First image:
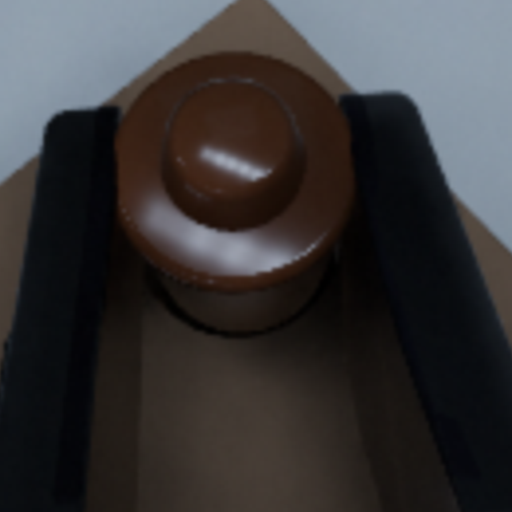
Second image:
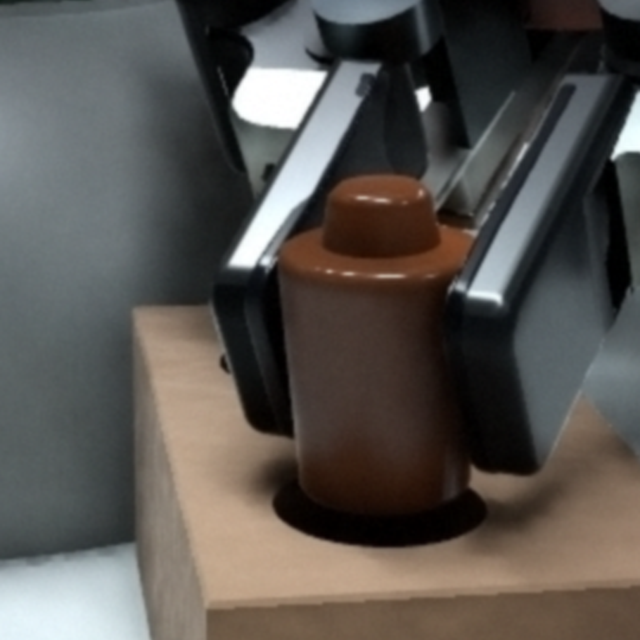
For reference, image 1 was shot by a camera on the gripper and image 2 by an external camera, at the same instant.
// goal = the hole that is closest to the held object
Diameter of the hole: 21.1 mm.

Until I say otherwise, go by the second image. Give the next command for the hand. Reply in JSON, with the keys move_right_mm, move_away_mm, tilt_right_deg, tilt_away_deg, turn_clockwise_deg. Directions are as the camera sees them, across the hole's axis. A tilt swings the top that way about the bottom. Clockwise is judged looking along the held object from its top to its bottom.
{"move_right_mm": -0.4, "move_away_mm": -1.9, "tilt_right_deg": 3, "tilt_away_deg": 2, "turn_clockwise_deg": 0}
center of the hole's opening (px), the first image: (237, 229)
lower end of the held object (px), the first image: (241, 244)
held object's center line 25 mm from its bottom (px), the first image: (232, 157)
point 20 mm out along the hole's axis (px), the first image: (223, 174)
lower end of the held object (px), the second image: (385, 481)
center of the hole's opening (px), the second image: (379, 504)
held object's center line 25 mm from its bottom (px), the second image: (380, 236)
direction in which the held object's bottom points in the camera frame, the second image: [0.03, 0.93, 0.37]
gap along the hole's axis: 1.7 mm
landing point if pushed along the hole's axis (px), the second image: (384, 497)
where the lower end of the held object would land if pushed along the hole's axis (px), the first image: (242, 247)
